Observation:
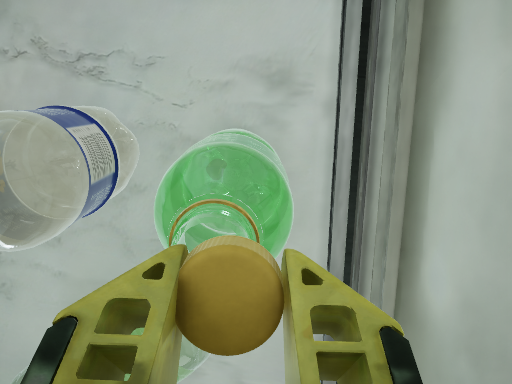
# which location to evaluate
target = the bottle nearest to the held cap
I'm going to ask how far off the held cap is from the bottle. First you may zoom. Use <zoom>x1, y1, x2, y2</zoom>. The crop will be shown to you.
<zoom>130, 134, 380, 384</zoom>
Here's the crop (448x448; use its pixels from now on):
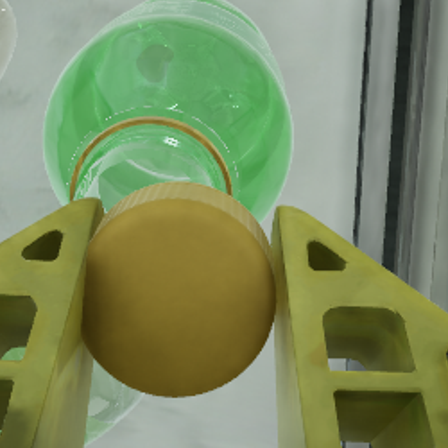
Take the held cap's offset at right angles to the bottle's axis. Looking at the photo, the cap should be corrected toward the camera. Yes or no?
Yes
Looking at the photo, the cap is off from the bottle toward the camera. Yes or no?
No
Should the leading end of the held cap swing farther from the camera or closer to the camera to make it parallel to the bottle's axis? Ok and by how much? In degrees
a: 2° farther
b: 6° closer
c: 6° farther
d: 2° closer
b
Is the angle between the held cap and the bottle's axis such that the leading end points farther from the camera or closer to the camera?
farther
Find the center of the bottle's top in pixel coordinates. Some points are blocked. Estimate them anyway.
(144, 219)
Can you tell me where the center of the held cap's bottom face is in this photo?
(179, 275)
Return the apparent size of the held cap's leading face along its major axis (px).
192 px
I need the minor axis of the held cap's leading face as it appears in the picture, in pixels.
186 px
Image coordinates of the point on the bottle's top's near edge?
(159, 150)
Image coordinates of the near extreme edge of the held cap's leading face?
(200, 183)
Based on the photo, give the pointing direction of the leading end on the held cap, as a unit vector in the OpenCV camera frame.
[0.00, -0.09, 1.00]
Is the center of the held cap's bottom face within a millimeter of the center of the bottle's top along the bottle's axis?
no
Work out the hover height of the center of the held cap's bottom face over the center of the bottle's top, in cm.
1.2 cm
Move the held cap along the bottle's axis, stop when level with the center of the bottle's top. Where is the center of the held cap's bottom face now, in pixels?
(183, 247)
